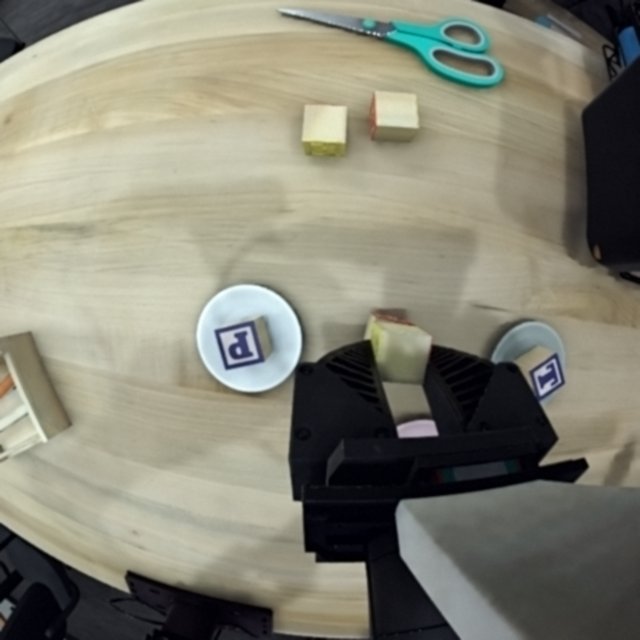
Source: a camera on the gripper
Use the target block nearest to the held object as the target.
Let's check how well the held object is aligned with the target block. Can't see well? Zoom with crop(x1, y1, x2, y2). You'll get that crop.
crop(350, 270, 470, 390)
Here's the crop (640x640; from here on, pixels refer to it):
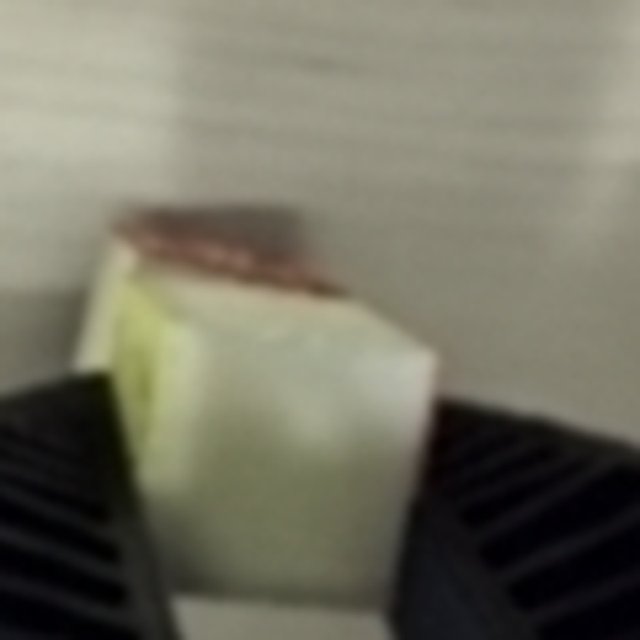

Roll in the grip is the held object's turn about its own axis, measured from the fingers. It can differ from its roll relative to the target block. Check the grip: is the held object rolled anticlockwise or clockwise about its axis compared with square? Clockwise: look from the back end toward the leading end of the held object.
Clockwise

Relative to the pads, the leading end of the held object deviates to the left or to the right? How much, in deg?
0°

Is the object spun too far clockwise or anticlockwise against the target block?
anticlockwise

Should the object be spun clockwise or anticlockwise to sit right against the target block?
clockwise

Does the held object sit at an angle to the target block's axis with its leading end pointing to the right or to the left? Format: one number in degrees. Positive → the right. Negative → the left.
-3

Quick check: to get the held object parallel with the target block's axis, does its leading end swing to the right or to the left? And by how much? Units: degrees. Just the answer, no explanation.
Right, 3°

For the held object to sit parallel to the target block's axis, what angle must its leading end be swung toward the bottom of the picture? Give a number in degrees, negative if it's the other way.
2

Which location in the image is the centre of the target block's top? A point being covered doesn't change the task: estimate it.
(218, 390)

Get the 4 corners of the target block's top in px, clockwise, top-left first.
(134, 244), (359, 297), (297, 529), (75, 482)

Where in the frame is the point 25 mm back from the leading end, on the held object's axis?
(275, 463)

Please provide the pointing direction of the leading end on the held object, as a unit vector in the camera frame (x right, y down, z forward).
[-0.01, -0.17, 0.99]

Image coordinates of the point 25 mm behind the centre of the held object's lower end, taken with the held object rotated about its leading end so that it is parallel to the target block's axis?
(265, 455)

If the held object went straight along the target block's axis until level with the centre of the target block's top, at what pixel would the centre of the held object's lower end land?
(212, 391)

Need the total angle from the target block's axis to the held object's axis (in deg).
4°
